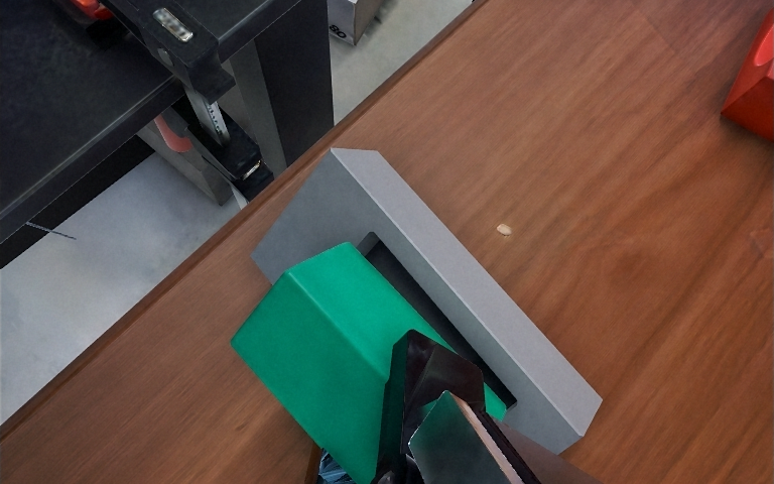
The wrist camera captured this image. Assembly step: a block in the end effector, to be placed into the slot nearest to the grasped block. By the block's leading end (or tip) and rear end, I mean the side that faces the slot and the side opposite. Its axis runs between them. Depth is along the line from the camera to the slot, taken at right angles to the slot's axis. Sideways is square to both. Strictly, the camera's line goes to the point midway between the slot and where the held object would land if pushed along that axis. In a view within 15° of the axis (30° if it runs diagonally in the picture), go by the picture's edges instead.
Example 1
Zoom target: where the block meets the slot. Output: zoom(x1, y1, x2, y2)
zoom(250, 114, 620, 484)
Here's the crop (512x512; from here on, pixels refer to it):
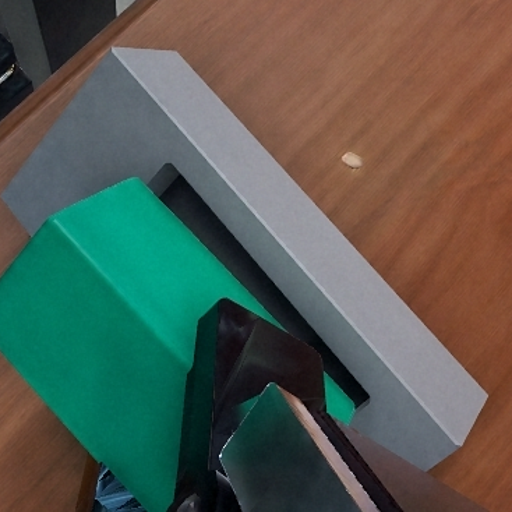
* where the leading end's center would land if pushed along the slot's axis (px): (218, 320)
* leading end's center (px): (200, 330)
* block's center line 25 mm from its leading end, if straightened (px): (127, 369)
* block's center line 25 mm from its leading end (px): (137, 388)
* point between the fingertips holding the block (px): (202, 388)
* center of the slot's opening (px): (218, 319)
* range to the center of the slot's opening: 16.4 cm
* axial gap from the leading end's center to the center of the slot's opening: 7.4 mm
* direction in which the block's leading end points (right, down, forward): [0.43, -0.22, 0.88]

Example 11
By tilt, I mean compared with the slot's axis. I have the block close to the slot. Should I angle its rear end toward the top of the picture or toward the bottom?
Top

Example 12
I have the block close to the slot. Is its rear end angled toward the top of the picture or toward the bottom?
Bottom
